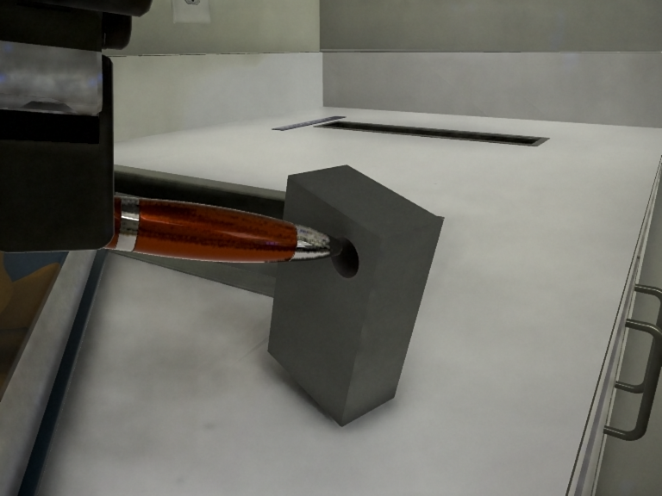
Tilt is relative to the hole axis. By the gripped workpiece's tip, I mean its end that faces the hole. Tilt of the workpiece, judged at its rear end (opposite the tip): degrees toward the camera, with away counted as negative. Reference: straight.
-6°
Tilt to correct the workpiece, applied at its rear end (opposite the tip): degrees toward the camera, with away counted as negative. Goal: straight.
6°
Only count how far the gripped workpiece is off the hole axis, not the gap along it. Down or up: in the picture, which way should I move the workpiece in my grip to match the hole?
down
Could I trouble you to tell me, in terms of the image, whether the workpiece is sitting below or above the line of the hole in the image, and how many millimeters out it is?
Above, 3.0 mm
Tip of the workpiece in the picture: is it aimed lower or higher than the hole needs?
lower
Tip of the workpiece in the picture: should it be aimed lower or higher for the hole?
higher
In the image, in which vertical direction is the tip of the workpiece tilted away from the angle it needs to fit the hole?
Down
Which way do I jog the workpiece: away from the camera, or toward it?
away
